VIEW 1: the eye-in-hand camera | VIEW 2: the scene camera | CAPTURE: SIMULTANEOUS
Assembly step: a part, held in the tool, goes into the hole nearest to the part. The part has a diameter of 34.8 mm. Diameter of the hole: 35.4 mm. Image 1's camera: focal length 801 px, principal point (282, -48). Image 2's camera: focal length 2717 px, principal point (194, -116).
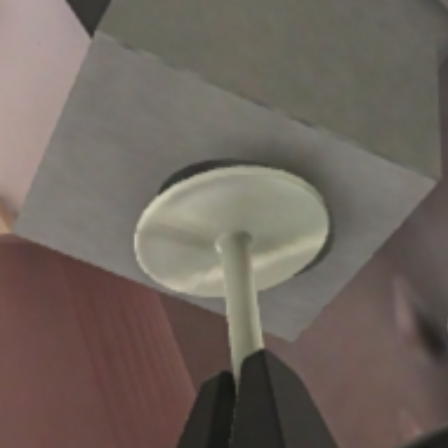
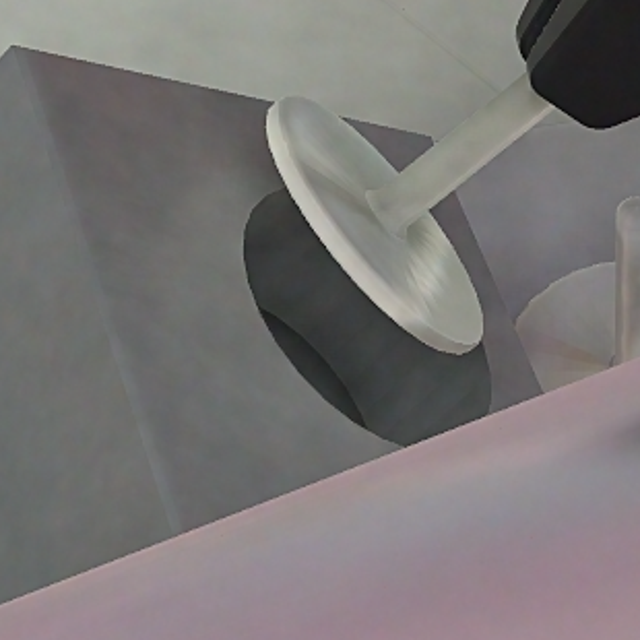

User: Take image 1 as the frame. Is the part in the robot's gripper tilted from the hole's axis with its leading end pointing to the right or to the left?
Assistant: Left
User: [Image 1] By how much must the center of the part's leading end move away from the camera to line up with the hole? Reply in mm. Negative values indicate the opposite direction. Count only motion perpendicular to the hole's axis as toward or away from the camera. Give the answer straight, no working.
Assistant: 7.0
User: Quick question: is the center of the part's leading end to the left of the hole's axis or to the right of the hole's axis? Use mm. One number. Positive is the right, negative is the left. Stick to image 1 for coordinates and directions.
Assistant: -1.9
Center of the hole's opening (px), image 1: (244, 223)
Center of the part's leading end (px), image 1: (232, 229)
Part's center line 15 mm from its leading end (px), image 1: (241, 305)
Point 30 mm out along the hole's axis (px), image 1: (212, 375)
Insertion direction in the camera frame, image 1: [0.13, -0.55, 0.83]
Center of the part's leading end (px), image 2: (367, 228)
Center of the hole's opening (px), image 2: (369, 314)
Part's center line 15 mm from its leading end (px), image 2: (469, 147)
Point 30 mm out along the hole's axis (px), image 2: (542, 157)
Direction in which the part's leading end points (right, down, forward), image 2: [-0.73, 0.63, 0.25]
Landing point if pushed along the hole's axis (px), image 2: (328, 265)
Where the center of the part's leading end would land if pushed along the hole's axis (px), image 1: (239, 197)
